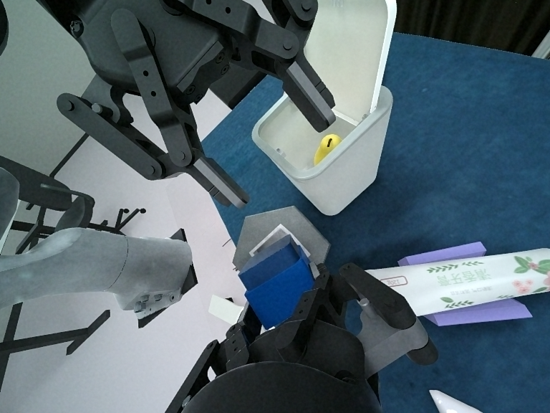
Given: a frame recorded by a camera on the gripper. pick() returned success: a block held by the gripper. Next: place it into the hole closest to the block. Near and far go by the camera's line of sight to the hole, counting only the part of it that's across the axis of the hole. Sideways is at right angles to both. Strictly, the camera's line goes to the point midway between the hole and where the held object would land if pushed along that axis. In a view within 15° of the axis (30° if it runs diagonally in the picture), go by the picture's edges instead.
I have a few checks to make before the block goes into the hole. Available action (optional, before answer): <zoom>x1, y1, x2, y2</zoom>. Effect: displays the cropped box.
<zoom>220, 190, 360, 330</zoom>
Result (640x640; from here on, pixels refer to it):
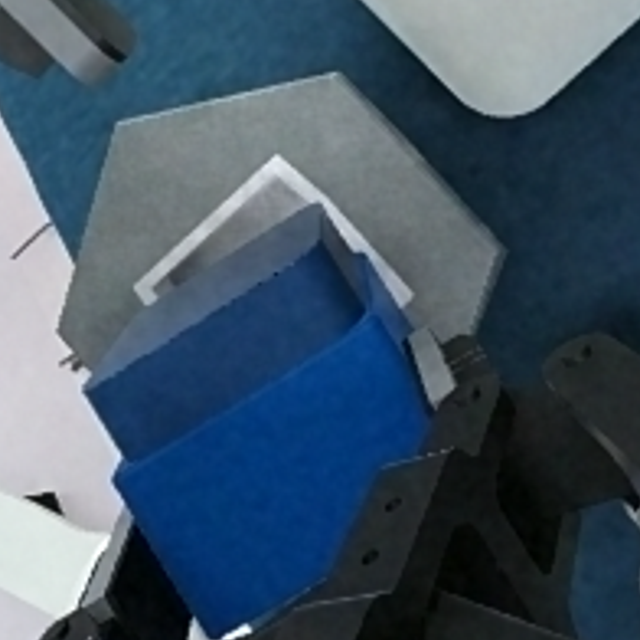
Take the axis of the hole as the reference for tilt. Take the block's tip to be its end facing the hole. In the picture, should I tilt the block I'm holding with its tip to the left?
No
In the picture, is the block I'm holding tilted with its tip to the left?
Yes
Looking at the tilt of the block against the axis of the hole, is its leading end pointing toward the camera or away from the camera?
Away
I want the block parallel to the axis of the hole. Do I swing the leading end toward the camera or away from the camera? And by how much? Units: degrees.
Toward, 3 degrees
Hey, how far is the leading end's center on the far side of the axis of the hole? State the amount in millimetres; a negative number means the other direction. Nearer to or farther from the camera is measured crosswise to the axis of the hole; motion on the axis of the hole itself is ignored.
-11.2
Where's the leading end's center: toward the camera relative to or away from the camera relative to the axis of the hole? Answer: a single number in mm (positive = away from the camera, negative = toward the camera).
-11.2
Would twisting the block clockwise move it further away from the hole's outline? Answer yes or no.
Yes
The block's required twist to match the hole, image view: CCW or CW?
CCW
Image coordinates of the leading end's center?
(282, 341)
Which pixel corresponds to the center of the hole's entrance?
(267, 293)
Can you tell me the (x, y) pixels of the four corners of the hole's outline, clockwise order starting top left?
(146, 292), (280, 168), (394, 295), (254, 416)
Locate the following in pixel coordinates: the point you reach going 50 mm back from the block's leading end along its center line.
(272, 420)
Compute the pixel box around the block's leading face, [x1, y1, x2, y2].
[156, 207, 436, 480]
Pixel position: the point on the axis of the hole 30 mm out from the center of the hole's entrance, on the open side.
(253, 320)
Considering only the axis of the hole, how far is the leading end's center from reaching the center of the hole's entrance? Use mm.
Unclear at this size: about 55 to 86 mm. A closer look would help.
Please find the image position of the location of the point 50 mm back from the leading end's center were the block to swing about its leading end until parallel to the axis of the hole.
(252, 422)
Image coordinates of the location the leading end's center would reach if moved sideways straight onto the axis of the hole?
(232, 360)
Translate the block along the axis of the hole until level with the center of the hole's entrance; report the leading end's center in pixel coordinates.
(306, 278)
